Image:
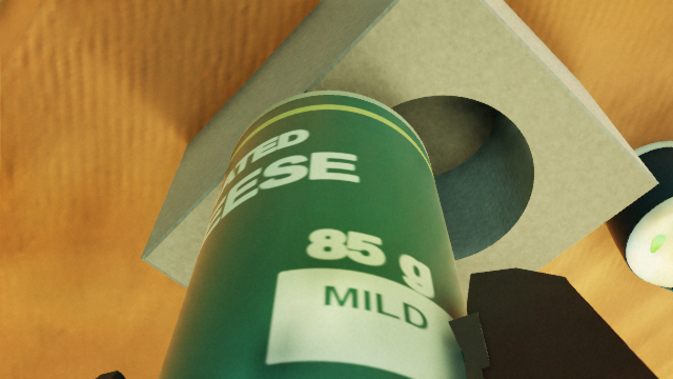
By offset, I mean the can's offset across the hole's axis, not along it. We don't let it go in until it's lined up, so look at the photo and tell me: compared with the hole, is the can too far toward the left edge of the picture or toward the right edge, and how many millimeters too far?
Toward the left edge, 21.2 mm

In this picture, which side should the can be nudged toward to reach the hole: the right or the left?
It should be nudged toward the right.

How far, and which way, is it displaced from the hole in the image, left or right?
21.2 mm left

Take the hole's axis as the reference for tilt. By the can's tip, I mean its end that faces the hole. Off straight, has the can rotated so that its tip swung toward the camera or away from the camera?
Away from the camera

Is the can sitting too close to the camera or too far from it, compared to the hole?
Too close

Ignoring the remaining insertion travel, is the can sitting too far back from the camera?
No.
